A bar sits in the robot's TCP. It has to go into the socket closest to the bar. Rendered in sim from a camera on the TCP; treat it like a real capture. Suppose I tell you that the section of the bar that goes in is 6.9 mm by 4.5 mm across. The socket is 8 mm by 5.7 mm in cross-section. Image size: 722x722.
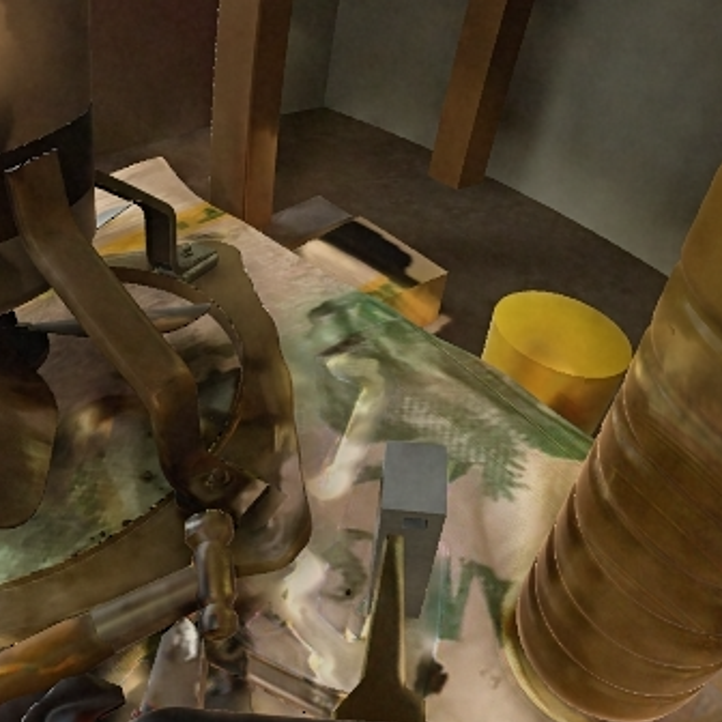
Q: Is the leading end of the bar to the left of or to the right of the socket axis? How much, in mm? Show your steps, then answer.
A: Leading end at (393, 538), socket at (415, 523)
Gap along the axis ≈ 11.4 mm
Pushed straight in, it lands at (395, 509)
Its miss has a component of 20.5 px left
Scale that way ≈ 3.1 px/mm
Offset = 20.5 / 3.1 = 6.6 mm
Answer: left, 6.6 mm
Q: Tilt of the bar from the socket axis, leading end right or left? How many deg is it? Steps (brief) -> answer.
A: Leading end at (393, 538)
30 mm back along its center line: (387, 623)
If it were straight, that would be at (389, 622)
The difference has a component of 2.6 px left
At about 3.51 px/mm, that's 2.6 / 3.51 = 0.7 mm
Its rear end leans asin(0.7 / 30) = 1° that way, so its leading end points right
Answer: right, 1°
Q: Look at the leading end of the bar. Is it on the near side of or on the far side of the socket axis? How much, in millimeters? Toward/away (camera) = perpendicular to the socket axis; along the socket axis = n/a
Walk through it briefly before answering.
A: Leading end at (393, 538), socket at (415, 523)
Gap along the axis ≈ 11.4 mm
Pushed straight in, it lands at (395, 509)
Its miss has a component of 13.1 px to the near side
Scale that way ≈ 1.96 px/mm
Offset = 13.1 / 1.96 = 6.7 mm
Answer: near side, 6.7 mm
